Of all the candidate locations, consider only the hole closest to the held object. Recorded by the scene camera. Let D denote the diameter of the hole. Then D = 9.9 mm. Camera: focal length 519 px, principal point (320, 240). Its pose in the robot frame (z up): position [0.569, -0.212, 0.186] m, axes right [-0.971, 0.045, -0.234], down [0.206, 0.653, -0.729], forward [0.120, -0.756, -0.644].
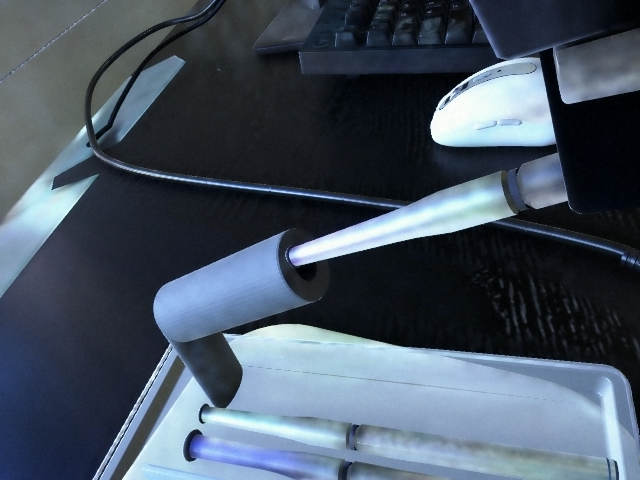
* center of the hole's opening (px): (305, 264)
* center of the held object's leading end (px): (292, 257)
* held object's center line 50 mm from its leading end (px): (469, 204)
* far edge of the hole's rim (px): (315, 260)
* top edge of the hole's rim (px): (298, 247)
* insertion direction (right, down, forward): [-0.75, 0.30, 0.59]
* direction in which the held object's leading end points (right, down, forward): [-0.78, 0.24, 0.57]
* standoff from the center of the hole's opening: 4.0 mm
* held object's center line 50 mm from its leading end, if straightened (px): (462, 190)
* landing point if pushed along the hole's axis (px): (282, 261)
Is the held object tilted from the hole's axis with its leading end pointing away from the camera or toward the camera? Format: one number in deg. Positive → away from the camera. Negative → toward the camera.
-1
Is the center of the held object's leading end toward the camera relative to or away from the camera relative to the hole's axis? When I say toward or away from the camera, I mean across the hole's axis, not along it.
toward
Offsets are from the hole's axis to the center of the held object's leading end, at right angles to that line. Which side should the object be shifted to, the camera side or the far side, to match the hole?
The far side, 8.9 mm.
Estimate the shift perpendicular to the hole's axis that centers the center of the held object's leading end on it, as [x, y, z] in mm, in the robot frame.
[-4.8, -4.4, -6.8]
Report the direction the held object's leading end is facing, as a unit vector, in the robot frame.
[0.88, -0.31, -0.36]
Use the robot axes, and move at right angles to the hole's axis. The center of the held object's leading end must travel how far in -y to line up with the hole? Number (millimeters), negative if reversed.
4.4
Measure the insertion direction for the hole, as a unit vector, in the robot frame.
[0.86, -0.28, -0.42]
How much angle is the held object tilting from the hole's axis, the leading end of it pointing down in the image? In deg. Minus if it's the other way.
-4
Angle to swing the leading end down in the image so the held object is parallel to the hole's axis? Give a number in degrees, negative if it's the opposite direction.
4
